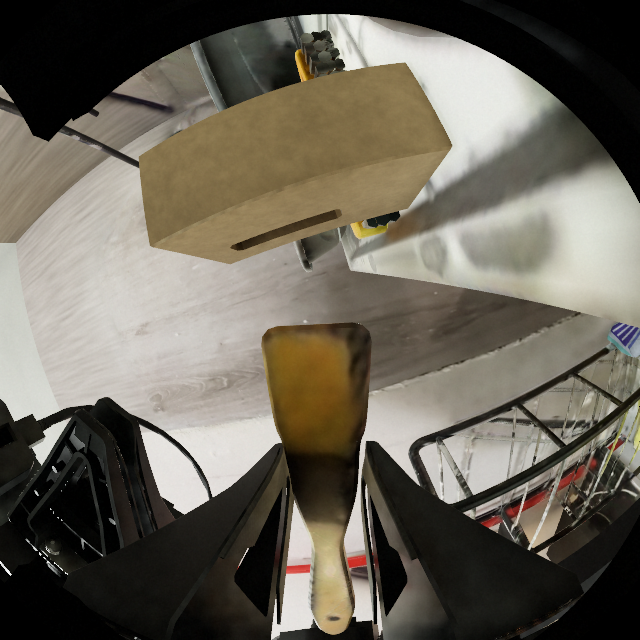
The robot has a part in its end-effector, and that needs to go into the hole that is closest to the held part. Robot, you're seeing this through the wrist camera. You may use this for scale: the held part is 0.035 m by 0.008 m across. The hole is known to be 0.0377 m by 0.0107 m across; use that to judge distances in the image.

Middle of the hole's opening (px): (286, 230)
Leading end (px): (314, 323)
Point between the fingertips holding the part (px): (324, 458)
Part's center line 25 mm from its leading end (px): (319, 400)
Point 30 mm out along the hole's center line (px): (312, 318)
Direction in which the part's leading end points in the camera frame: [-0.06, -1.00, -0.01]
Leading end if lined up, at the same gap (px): (314, 323)
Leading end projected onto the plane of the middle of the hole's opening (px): (286, 230)
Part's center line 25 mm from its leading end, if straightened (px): (336, 395)
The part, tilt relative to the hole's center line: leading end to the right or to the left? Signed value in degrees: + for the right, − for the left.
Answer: 13
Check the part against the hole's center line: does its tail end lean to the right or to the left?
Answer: Left
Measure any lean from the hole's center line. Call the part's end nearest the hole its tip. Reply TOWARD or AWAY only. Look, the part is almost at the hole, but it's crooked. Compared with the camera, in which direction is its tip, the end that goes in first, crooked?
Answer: AWAY
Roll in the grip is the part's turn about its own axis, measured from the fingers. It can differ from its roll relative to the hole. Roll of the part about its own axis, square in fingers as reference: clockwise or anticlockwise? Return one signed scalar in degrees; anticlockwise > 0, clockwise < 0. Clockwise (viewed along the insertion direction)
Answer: 5
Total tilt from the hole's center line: 14°
